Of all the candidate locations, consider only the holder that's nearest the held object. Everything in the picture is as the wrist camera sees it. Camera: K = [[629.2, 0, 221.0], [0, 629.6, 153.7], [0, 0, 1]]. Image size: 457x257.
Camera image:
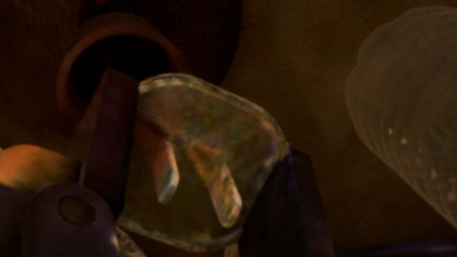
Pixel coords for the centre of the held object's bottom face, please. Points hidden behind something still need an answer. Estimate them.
[189, 163]

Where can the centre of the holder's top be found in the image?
[126, 93]

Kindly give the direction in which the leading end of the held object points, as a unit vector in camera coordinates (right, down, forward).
[-0.17, -0.39, 0.91]

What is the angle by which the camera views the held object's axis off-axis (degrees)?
25 deg

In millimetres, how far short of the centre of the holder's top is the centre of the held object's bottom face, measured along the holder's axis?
16.1 mm

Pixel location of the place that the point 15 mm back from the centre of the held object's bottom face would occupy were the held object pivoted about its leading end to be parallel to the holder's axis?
[202, 196]

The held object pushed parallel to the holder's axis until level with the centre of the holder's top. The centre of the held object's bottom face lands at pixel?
[178, 134]

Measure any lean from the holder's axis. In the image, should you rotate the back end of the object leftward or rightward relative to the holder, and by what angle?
Rightward, 2°

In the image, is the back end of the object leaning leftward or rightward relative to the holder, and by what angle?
Leftward, 2°

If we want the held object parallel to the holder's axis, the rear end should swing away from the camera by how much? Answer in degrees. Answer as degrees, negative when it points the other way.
1

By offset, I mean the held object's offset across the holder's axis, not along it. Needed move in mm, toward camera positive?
13.0 mm

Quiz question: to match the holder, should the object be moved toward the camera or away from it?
Toward it

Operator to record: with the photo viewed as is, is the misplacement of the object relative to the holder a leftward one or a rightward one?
Rightward

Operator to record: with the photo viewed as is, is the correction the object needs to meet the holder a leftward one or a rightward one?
Leftward

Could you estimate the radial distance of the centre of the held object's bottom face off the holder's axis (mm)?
15.3 mm
